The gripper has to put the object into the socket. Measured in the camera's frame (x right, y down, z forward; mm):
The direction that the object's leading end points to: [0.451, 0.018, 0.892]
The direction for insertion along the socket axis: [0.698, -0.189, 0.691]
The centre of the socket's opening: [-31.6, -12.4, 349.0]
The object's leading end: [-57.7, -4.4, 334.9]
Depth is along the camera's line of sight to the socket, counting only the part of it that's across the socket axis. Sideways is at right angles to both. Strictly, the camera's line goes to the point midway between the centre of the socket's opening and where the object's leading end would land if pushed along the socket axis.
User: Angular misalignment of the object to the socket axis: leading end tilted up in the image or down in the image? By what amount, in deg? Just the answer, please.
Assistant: 9° down
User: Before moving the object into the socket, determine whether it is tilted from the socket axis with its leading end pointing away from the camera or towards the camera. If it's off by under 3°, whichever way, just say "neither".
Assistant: Away
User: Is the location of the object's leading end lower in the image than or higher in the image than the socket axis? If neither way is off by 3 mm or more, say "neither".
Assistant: neither
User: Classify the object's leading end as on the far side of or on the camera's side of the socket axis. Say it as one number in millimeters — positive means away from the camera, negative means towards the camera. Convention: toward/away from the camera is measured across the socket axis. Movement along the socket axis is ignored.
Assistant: 8.5
